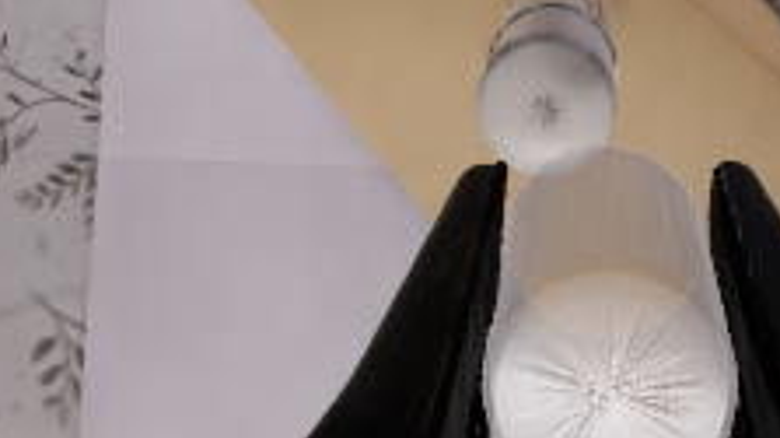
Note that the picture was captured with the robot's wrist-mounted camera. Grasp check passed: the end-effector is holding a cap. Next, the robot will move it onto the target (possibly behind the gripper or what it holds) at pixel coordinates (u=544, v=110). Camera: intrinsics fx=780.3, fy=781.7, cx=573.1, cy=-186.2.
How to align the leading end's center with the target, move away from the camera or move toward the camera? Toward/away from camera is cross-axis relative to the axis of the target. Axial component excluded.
Toward
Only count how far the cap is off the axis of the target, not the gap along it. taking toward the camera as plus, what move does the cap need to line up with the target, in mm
+8.1 mm
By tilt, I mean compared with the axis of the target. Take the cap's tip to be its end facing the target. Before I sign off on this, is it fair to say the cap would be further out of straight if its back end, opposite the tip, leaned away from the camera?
Yes
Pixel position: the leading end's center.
x=604, y=242
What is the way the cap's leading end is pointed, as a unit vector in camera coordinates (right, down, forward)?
[0.02, -0.04, 1.00]
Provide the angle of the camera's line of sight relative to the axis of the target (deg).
18.3
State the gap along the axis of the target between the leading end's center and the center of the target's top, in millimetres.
24.5
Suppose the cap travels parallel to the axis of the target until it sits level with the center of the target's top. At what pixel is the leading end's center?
x=601, y=166
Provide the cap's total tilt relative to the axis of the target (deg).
5.0
